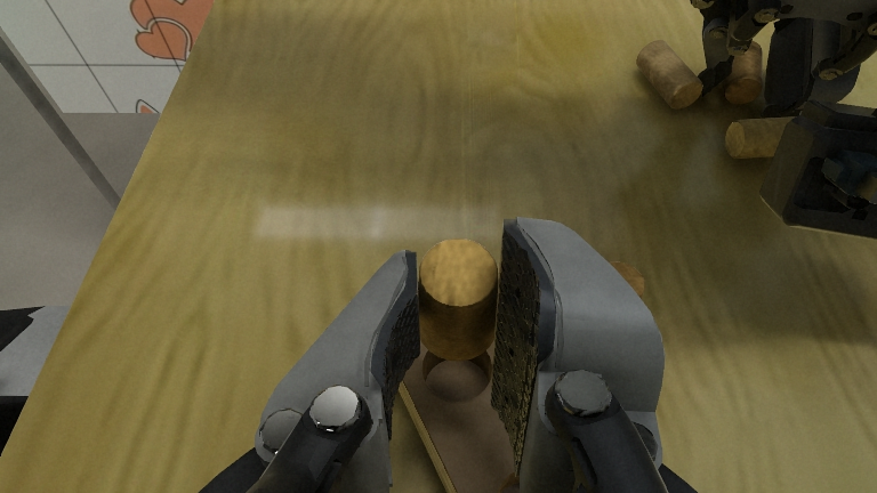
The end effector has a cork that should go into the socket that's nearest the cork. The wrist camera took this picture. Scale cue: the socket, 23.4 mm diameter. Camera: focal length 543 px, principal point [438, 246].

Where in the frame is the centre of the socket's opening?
[457, 367]
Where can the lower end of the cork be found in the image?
[457, 322]
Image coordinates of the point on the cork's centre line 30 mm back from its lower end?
[458, 271]
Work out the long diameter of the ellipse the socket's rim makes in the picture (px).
71 px
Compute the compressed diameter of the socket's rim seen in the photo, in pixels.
66 px
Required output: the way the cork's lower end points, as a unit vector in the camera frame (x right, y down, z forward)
[0.02, 0.50, 0.86]
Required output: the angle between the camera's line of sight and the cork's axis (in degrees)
22°
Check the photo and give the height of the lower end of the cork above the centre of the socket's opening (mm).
38.2 mm
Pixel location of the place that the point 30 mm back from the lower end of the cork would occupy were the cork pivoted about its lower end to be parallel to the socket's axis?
[457, 259]
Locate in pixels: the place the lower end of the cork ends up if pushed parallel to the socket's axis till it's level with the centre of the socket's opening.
[456, 378]
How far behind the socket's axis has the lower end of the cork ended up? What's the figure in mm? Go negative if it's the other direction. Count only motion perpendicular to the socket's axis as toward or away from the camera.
-3.7
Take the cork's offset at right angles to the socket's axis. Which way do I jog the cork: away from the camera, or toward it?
away
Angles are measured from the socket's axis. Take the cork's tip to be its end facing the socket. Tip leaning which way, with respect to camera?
Away from the camera.
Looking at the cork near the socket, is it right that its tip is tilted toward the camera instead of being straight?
No
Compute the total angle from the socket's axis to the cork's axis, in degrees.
6°
